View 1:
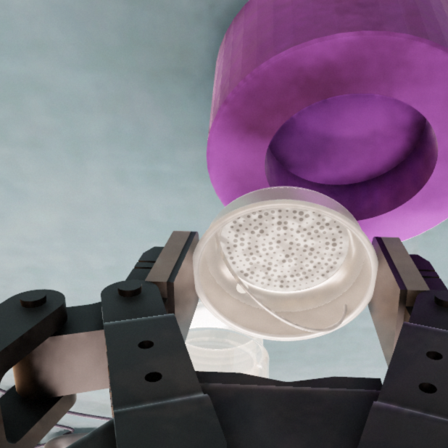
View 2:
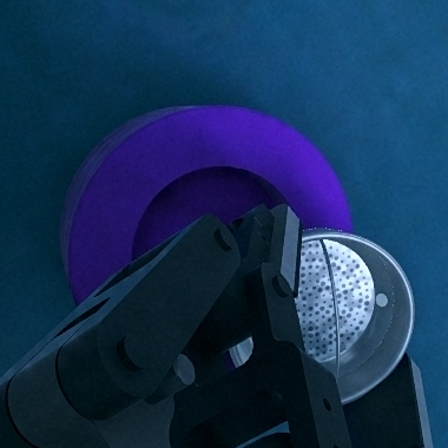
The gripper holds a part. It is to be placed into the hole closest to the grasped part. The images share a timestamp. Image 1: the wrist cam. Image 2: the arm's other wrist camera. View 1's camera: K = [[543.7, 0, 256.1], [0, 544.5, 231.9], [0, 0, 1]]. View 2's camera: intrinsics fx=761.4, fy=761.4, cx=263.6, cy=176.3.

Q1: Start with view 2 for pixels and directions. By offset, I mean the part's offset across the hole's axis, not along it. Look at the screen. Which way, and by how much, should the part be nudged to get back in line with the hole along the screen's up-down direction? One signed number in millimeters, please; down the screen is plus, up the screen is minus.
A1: -10.5 mm

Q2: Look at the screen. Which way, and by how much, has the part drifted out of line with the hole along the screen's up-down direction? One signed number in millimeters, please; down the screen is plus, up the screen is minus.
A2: +10.5 mm

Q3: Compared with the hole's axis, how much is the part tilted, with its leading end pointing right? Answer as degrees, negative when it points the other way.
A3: 8.0

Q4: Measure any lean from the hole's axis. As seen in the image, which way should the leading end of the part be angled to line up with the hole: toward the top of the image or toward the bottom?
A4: bottom

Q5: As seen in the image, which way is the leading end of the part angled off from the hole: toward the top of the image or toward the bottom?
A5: top
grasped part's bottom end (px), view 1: (284, 244)
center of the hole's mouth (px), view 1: (349, 165)
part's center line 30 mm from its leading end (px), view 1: (283, 318)
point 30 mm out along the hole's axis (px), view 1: (360, 238)
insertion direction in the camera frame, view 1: [0.01, -0.76, 0.65]
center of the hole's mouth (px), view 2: (219, 253)
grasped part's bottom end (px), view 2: (310, 301)
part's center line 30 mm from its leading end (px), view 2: (337, 349)
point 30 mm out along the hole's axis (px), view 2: (247, 273)
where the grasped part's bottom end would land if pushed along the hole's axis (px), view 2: (281, 282)
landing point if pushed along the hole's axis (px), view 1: (282, 184)

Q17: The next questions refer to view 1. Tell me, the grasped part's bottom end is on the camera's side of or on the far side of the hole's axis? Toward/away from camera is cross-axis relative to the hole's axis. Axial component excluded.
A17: far side

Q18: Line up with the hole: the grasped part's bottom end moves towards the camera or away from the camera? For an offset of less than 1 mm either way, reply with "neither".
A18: towards
